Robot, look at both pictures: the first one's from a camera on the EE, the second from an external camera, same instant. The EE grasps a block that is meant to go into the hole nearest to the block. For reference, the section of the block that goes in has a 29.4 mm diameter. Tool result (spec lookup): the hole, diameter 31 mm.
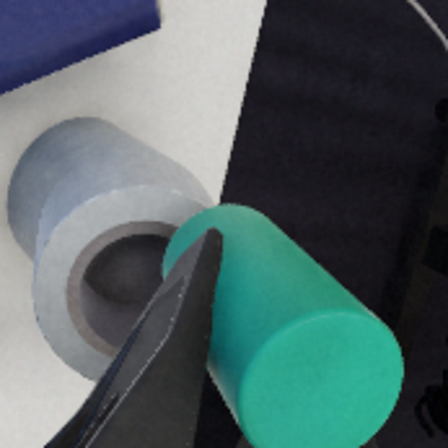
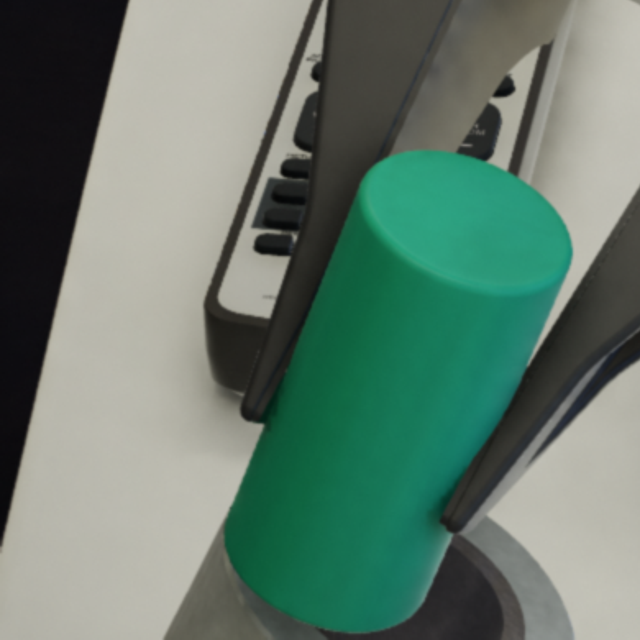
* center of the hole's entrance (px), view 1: (143, 294)
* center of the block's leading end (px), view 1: (223, 264)
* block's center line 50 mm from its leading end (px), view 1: (303, 361)
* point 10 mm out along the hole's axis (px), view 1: (147, 310)
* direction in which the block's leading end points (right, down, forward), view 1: [-0.30, -0.19, 0.94]
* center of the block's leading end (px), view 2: (324, 561)
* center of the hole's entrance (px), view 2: (402, 590)
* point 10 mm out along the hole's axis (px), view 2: (430, 540)
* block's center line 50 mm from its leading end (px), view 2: (439, 283)
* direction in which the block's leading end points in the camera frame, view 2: [-0.34, 0.76, 0.55]
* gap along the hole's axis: 10.9 mm
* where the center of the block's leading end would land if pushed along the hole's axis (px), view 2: (294, 618)
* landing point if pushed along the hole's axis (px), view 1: (215, 249)
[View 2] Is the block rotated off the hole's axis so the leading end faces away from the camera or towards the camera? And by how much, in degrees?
away, 2°
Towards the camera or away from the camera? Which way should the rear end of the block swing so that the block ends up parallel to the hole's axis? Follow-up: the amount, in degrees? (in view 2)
away, 2°
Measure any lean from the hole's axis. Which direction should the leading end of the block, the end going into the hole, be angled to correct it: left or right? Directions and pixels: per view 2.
left
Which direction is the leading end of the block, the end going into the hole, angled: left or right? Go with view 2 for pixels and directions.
right
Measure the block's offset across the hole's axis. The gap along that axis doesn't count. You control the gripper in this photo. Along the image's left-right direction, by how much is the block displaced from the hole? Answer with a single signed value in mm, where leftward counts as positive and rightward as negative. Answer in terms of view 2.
+11.4 mm
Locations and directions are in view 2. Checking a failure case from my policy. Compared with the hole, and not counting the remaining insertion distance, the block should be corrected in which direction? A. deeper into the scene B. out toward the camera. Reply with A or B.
A
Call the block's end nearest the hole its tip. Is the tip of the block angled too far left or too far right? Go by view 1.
Too far left
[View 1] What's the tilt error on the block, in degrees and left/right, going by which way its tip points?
4° left
